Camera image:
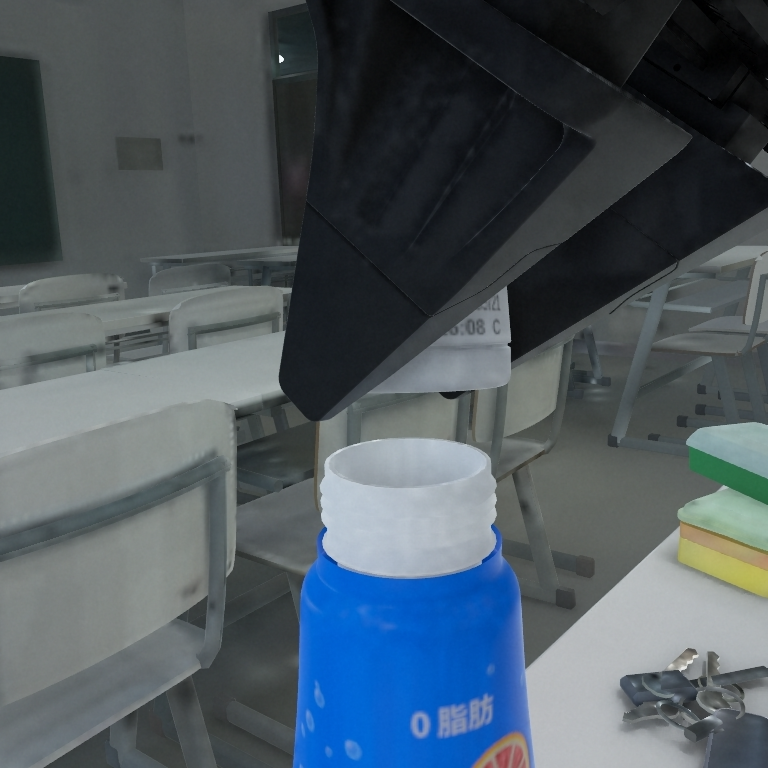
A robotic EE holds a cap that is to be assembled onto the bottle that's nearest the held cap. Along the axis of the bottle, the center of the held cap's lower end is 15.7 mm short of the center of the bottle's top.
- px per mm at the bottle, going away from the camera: 1.6
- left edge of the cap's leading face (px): (293, 387)
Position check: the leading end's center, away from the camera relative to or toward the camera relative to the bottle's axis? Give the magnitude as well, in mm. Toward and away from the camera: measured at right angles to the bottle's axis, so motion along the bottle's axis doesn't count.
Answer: toward, 2.5 mm
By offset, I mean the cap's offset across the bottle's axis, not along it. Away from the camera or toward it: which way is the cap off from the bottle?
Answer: toward
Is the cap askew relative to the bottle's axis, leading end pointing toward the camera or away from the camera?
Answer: toward
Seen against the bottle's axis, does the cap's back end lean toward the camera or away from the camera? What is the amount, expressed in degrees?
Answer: away, 9.4 deg
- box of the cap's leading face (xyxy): [293, 379, 509, 393]
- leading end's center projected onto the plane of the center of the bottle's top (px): (402, 465)
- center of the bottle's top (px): (407, 461)
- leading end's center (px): (401, 385)
